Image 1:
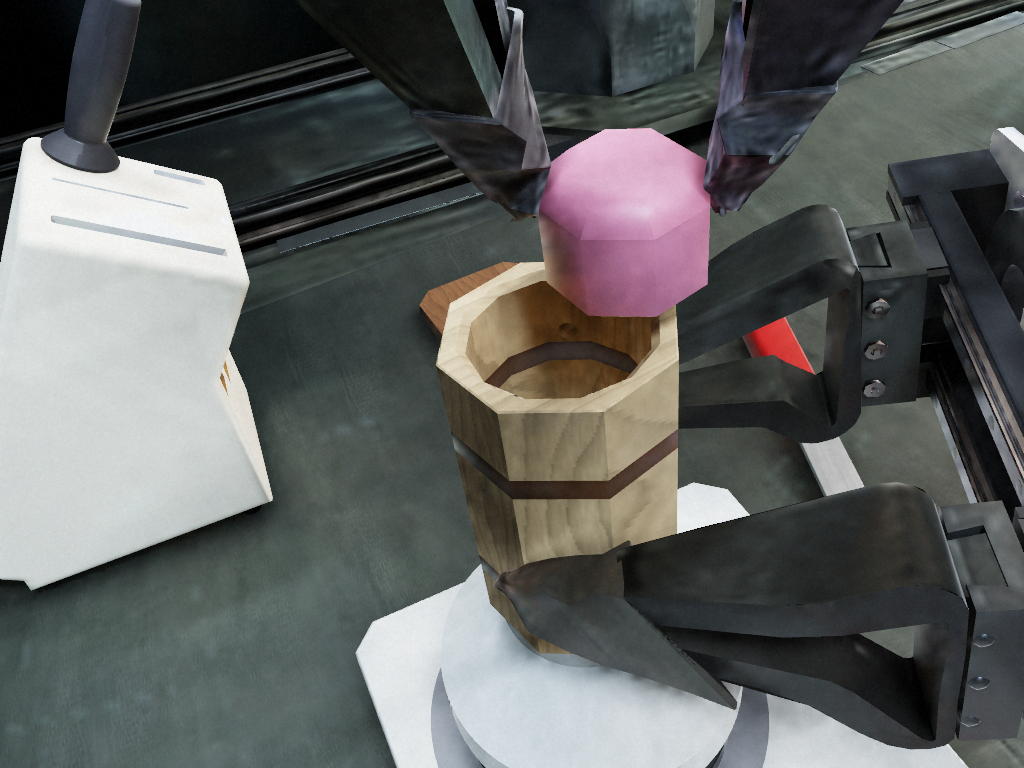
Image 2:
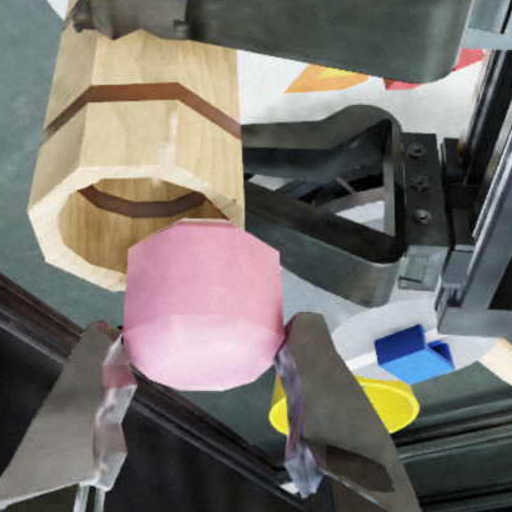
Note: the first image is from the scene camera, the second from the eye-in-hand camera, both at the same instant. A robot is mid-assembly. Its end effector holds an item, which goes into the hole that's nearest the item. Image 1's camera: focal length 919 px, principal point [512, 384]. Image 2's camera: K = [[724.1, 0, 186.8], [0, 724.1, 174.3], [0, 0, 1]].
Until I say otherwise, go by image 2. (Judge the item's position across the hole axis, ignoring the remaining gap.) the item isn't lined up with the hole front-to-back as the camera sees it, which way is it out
forward, toward the camera

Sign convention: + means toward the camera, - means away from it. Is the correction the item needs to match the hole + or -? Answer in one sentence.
The correction is -.

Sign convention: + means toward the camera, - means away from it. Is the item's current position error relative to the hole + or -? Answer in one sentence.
The error is +.

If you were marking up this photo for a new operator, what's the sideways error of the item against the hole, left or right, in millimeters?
Right, 12 mm

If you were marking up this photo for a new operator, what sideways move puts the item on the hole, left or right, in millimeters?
Left, 12 mm

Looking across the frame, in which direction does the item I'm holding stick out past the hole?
To the right.

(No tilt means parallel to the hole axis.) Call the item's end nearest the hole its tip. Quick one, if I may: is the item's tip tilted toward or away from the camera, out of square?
Toward
